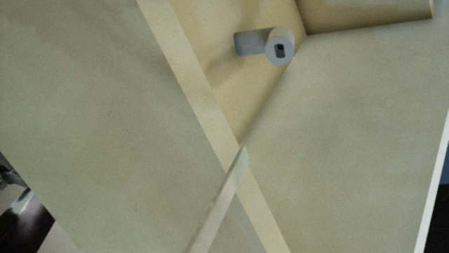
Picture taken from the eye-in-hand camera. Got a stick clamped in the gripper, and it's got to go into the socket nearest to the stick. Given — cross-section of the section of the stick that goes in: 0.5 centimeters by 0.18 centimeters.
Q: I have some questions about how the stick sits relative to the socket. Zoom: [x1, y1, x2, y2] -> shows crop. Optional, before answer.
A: [130, 0, 380, 250]
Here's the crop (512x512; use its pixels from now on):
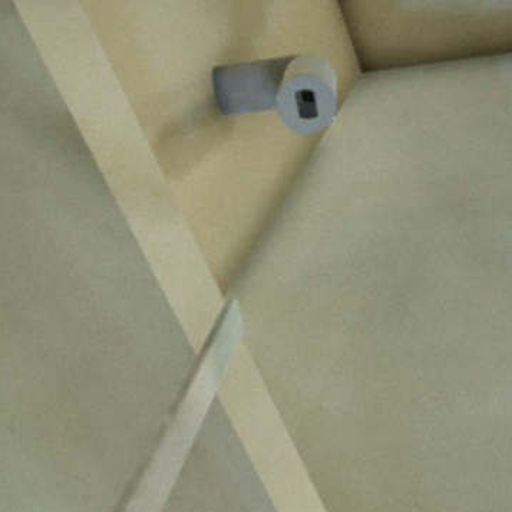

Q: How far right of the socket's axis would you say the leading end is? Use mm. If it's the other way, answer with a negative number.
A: -4.6

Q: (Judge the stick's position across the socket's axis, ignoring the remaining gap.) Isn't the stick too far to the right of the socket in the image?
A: No

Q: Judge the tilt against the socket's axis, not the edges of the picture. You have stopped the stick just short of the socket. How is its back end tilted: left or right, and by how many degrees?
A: Left, 5°

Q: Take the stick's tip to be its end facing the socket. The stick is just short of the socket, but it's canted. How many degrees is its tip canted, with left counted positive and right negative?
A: -5°

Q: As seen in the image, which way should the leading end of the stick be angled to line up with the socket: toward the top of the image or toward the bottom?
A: top

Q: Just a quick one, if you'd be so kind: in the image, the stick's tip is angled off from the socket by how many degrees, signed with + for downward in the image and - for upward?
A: +3°

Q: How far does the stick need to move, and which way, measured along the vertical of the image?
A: 3.1 mm toward the bottom

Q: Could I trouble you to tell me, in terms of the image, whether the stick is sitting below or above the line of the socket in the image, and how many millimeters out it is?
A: Above, 3.1 mm

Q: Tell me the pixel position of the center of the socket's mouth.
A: [306, 104]

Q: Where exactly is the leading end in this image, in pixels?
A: [235, 313]

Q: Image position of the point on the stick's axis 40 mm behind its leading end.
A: [157, 449]

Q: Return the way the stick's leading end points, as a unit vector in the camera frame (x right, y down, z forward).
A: [0.22, -0.27, 0.94]

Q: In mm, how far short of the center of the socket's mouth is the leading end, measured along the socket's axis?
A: Can't tell exactly from nearly end-on: probably 146 to 176 mm. A side view would help.

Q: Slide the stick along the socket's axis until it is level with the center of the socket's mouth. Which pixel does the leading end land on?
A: [289, 92]

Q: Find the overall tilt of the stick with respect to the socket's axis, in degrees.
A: 6°
